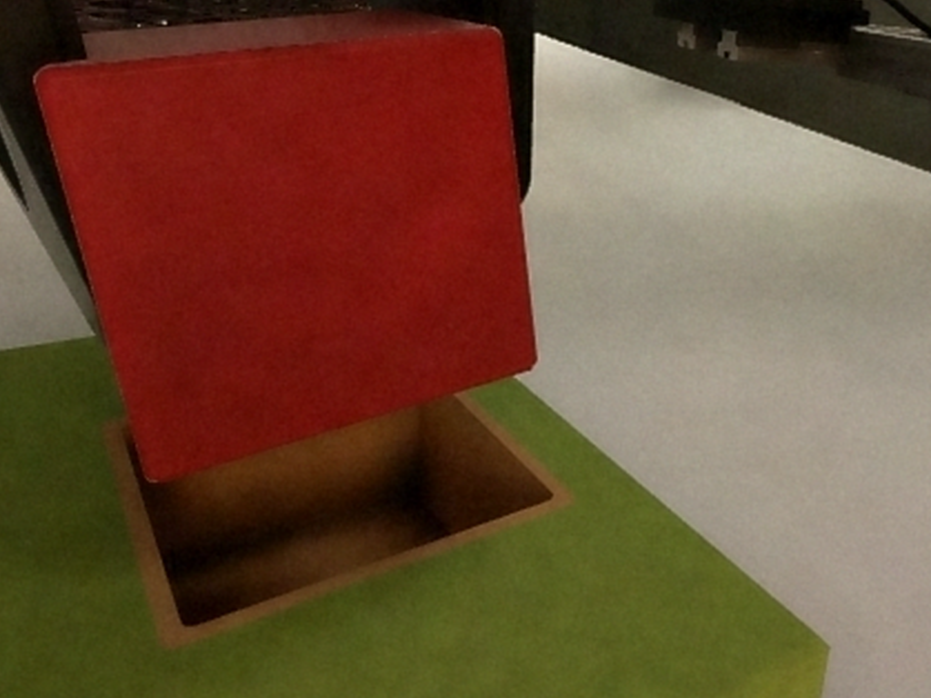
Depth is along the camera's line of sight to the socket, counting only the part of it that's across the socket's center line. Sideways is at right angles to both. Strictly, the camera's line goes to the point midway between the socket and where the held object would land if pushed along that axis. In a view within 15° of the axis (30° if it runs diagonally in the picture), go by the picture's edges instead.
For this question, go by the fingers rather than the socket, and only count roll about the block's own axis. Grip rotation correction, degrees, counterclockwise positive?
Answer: +8°
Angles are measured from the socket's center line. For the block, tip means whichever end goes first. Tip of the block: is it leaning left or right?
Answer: Right.
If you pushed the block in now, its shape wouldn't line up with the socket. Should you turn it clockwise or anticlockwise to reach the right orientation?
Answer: Turn it anticlockwise.
